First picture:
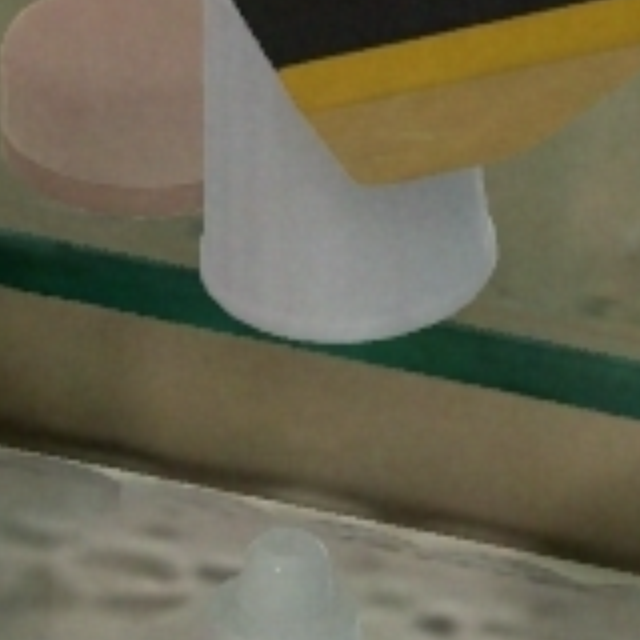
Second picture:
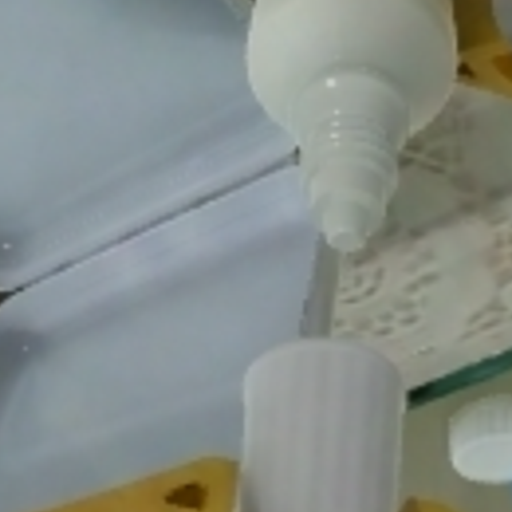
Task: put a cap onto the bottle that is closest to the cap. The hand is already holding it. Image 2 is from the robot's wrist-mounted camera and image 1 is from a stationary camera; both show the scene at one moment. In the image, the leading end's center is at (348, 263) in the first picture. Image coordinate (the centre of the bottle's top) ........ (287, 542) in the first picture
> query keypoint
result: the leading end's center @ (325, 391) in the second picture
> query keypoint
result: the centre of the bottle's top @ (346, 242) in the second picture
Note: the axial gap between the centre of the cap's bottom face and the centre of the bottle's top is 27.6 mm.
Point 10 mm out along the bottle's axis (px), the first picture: (291, 442)
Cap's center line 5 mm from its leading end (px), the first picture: (345, 212)
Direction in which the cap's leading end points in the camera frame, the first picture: [0.02, 0.79, 0.61]
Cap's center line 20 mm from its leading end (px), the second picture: (318, 501)
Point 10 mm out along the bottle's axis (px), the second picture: (344, 287)
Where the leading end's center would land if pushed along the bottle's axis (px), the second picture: (333, 256)
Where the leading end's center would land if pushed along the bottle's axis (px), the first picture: (337, 543)
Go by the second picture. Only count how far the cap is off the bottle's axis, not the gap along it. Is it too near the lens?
No
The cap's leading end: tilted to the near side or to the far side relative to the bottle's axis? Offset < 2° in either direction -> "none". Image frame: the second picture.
Far side
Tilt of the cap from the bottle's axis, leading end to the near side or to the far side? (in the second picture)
Far side
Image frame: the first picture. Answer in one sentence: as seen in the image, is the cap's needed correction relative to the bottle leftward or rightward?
Its needed correction is leftward.
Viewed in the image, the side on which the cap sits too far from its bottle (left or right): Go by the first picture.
Right
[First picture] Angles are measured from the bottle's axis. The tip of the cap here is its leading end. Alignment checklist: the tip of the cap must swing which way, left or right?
left
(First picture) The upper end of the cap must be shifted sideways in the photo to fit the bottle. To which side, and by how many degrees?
Right, 5°
